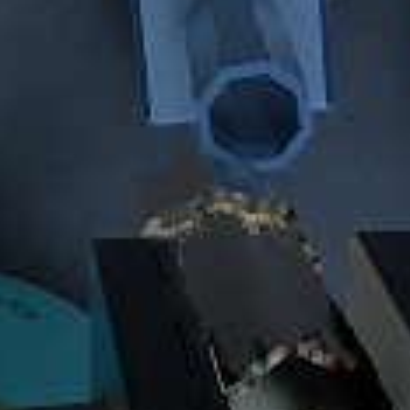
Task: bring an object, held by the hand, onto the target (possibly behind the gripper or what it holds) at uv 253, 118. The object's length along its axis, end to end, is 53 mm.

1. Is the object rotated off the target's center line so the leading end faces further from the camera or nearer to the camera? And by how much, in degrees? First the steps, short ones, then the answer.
Leading end at [199, 227]
30 mm back along its center line: [248, 334]
If it were straight, that would be at [210, 326]
The difference has a component of 14.8 px further from the camera
At about 10.61 px/mm, that's 14.8 / 10.61 = 1.4 mm
Its back end leans asin(1.4 / 30) = 3° that way, so its leading end points nearer to the camera
Answer: 3° nearer
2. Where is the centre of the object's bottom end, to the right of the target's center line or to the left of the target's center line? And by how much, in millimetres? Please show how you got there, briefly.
Leading end at [199, 227], target at [253, 118]
Gap along the axis ≈ 21.4 mm
Pushed straight on, it lands at [192, 171]
Its miss has a component of 69.9 px to the left
Scale that way ≈ 9.1 px/mm
Offset = 69.9 / 9.1 = 7.7 mm
Answer: 7.7 mm left
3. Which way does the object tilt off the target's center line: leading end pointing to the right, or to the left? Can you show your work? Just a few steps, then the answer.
Leading end at [199, 227]
30 mm back along its center line: [248, 334]
If it were straight, that would be at [210, 326]
The difference has a component of 35.4 px to the right
At about 11.47 px/mm, that's 35.4 / 11.47 = 3.1 mm
Its back end leans asin(3.1 / 30) = 6° that way, so its leading end points to the left
Answer: Left
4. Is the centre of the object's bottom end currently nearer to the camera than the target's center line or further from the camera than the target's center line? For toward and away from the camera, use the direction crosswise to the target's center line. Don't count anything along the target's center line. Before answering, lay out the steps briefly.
Leading end at [199, 227], target at [253, 118]
Gap along the axis ≈ 21.4 mm
Pushed straight on, it lands at [192, 171]
Its miss has a component of 41.3 px further from the camera
Scale that way ≈ 8.61 px/mm
Offset = 41.3 / 8.61 = 4.8 mm
Answer: Further
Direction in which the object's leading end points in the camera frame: [0.03, -0.32, 0.95]
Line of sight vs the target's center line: 14°
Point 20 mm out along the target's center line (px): [265, 166]
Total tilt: 6°
